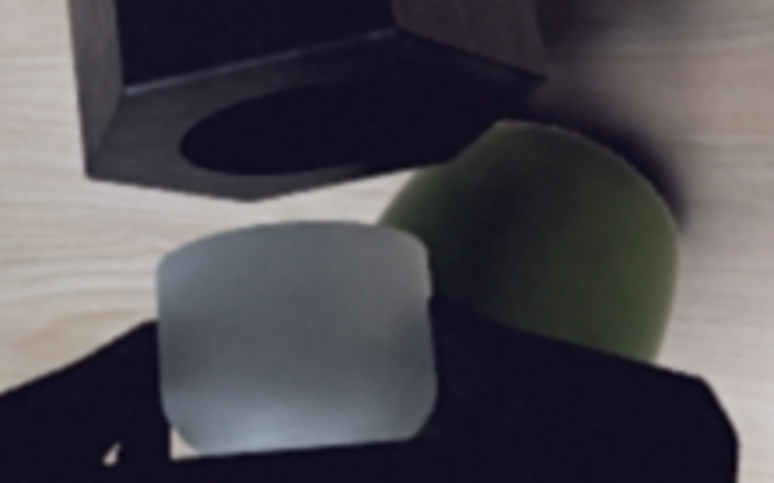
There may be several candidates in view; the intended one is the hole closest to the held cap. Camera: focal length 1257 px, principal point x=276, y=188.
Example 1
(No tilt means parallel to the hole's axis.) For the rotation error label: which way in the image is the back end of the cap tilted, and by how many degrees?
Left, 5°
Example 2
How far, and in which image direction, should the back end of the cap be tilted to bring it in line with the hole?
5° to the right
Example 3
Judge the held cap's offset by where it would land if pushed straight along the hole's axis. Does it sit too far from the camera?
No.
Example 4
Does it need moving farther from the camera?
Yes.
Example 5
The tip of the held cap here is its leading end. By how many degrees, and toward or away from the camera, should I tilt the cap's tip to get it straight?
5 degrees, toward the camera.
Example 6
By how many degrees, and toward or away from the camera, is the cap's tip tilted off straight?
5 degrees, away from the camera.
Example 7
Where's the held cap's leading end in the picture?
x=290, y=264
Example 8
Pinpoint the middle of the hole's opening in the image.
x=309, y=133
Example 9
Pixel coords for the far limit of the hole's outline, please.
x=313, y=170
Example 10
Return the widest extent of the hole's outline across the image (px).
263 px
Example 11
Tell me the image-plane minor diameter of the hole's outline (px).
84 px
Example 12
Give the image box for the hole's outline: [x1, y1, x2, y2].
[179, 82, 439, 175]
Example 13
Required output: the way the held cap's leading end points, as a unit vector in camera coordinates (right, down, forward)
[-0.06, -0.93, 0.36]
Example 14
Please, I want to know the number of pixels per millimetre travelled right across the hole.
5.8
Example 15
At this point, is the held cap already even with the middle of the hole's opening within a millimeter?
No
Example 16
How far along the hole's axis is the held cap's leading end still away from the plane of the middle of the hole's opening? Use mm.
24.2 mm
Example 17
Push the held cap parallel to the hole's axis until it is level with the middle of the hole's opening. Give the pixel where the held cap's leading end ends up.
x=269, y=124
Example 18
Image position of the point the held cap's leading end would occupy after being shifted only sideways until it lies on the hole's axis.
x=331, y=269
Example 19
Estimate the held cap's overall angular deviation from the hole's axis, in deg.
7°
